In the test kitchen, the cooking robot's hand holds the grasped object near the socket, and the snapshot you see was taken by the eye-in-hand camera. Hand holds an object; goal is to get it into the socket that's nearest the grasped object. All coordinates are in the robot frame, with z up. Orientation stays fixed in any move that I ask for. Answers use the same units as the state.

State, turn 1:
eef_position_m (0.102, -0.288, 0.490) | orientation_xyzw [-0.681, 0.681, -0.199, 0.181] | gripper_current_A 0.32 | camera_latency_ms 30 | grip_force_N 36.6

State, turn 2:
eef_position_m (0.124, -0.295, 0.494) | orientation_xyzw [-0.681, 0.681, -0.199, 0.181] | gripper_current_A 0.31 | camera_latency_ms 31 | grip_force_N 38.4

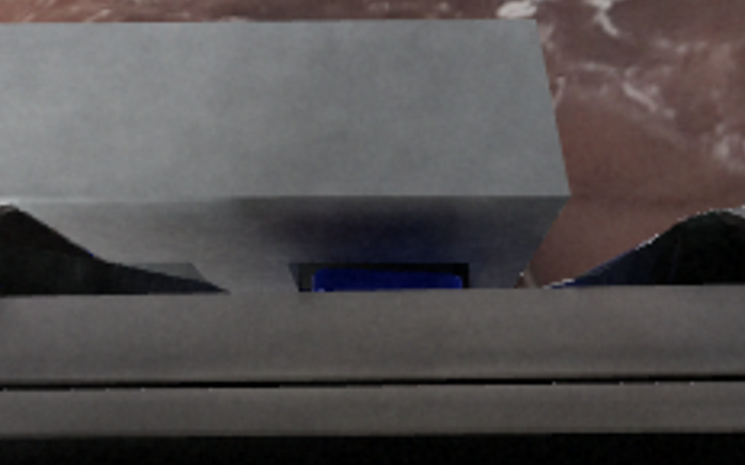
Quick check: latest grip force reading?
38.4 N
